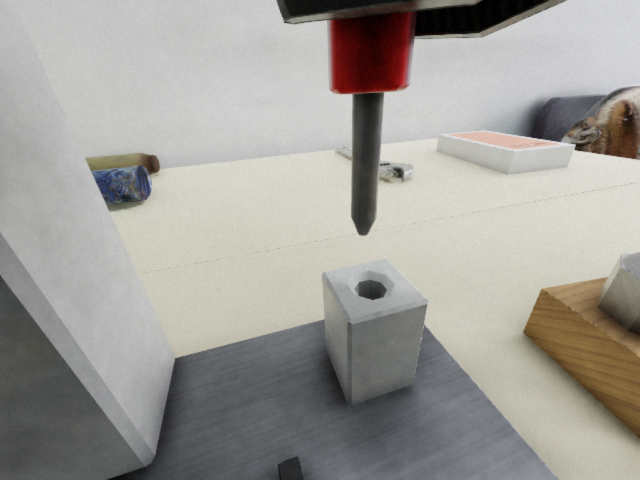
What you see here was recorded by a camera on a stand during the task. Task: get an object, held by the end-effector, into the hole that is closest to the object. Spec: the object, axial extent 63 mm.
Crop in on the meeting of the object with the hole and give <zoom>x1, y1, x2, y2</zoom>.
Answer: <zoom>210, 50, 480, 320</zoom>
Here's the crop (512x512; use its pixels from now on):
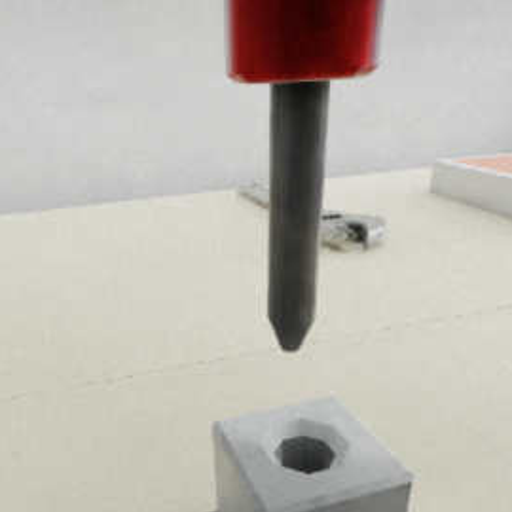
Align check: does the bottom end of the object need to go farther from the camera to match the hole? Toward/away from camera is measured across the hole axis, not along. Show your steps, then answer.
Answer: Leading end at x=290, y=349, hole at x=305, y=444
Gap along the axis ≈ 17.4 mm
Pushed straight in, it lands at x=287, y=448
Its miss has a component of 5.3 px closer to the camera
Scale that way ≈ 3.98 px/mm
Offset = 5.3 / 3.98 = 1.3 mm
Answer: yes
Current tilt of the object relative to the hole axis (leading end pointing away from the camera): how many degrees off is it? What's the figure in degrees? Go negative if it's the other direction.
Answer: 1
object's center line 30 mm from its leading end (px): x=298, y=111
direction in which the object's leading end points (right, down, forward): [0.05, 0.87, 0.49]
